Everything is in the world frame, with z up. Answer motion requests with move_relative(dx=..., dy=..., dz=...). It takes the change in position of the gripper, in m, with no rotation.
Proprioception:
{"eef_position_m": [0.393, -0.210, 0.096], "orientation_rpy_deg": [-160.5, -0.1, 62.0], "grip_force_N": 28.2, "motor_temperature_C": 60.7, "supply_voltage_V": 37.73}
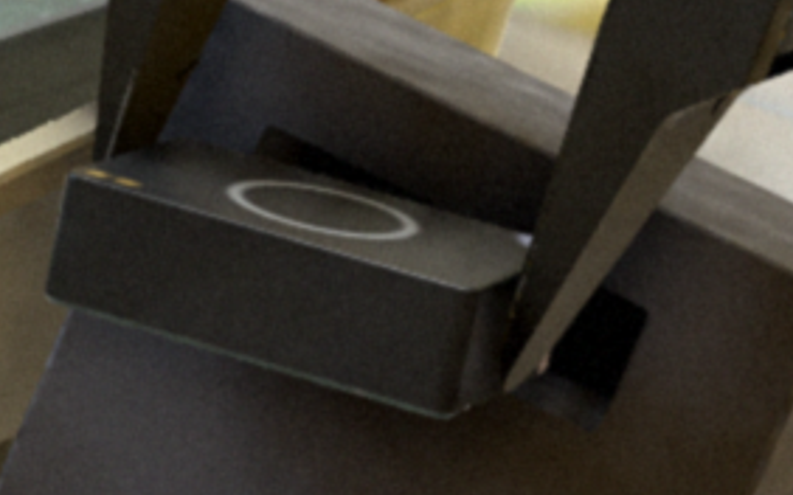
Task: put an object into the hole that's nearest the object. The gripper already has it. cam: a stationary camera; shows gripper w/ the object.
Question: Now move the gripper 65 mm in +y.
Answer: move_relative(dx=0.000, dy=0.065, dz=0.000)
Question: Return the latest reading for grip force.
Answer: 28.2 N
